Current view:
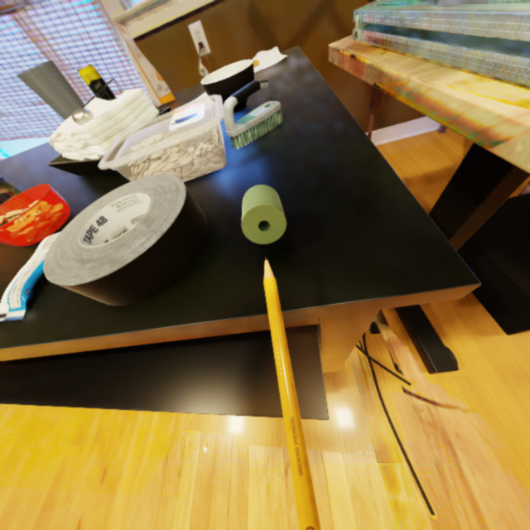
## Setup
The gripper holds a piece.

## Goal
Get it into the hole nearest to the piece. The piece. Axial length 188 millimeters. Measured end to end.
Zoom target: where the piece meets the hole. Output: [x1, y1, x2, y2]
[190, 190, 310, 310]
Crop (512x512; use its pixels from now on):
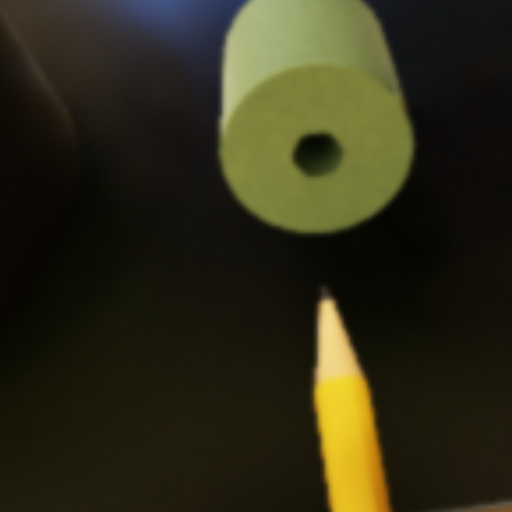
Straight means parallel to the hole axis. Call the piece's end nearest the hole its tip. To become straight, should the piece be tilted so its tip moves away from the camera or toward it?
It should be tilted so its tip moves away from the camera.
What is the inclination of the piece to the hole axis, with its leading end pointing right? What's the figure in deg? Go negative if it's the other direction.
-2.2
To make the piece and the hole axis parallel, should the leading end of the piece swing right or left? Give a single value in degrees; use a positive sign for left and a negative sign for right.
-2.2
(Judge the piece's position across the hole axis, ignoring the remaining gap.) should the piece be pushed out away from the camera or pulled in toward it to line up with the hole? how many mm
pulled in toward the camera, 3.9 mm
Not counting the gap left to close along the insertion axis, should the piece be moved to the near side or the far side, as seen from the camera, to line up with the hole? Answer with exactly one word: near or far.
near
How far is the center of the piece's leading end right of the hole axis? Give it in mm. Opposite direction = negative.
-1.7
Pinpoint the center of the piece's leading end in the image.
(324, 286)
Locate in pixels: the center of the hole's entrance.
(318, 155)
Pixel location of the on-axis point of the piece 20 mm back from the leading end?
(343, 405)
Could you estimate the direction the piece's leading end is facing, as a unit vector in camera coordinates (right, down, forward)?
[-0.14, -0.88, 0.46]
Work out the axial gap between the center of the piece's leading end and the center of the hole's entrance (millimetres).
32.7
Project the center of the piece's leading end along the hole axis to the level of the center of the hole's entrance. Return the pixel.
(311, 174)
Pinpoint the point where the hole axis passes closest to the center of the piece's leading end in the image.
(332, 265)
